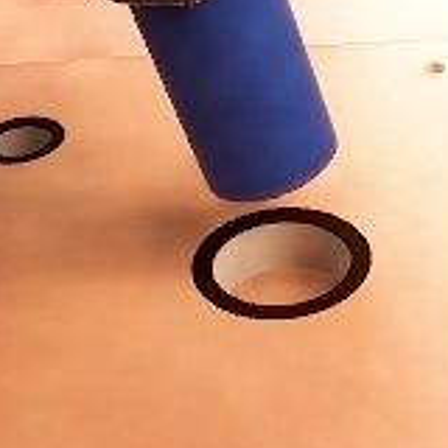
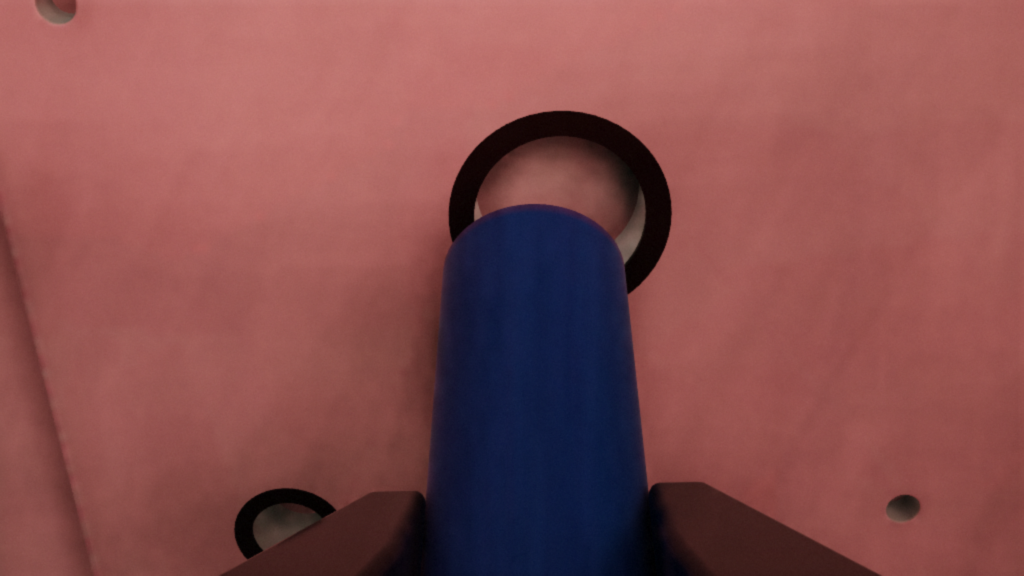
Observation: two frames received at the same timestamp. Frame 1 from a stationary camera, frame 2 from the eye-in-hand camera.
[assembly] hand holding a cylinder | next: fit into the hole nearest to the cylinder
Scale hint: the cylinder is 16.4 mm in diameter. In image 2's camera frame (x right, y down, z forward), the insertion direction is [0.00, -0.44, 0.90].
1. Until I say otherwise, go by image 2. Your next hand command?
Swing the cylinder's back end 13.9 degrees closer to the camera, pivoting on its leading end. Move the cylinder 3 mm right. Then push it straight in.
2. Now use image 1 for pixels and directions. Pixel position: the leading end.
(273, 162)
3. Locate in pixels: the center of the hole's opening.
(281, 259)
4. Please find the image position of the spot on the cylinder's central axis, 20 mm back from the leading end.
(215, 15)
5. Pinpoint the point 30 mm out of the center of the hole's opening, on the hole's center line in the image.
(260, 42)
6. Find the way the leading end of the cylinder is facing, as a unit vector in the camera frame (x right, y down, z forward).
[0.28, 0.78, 0.57]
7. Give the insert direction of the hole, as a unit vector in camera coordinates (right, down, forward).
[0.04, 0.81, 0.59]
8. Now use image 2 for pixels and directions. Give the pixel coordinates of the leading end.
(533, 274)
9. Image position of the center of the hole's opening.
(559, 218)
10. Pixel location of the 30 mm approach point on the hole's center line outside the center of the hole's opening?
(572, 368)
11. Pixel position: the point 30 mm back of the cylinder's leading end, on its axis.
(537, 540)
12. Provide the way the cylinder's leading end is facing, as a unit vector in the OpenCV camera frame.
[0.00, -0.64, 0.77]
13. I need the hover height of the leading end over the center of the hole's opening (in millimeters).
13 mm
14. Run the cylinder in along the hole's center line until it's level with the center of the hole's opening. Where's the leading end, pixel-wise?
(532, 219)
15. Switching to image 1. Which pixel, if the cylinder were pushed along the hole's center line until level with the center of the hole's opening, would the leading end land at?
(281, 246)
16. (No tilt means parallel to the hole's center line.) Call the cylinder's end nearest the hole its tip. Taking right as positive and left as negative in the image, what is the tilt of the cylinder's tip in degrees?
13.9°
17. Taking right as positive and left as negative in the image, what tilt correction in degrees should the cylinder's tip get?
-13.9°
